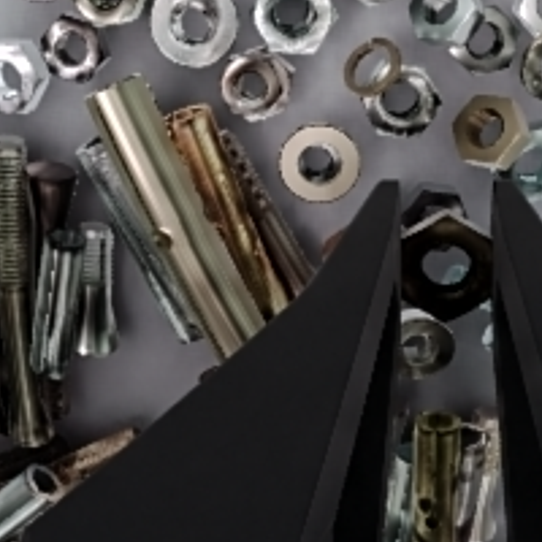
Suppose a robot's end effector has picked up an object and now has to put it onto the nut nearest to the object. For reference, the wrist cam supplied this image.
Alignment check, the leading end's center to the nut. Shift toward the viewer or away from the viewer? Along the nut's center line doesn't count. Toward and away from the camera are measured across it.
away
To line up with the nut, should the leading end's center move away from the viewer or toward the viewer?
away
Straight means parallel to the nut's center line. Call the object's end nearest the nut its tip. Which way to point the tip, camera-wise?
Toward the camera.
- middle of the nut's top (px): [435, 222]
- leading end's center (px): [445, 260]
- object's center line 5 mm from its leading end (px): [446, 267]
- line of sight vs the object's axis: 12°
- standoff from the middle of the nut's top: 29.6 mm
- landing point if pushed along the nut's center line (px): [422, 197]
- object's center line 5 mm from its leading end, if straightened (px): [451, 273]
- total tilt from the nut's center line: 15°
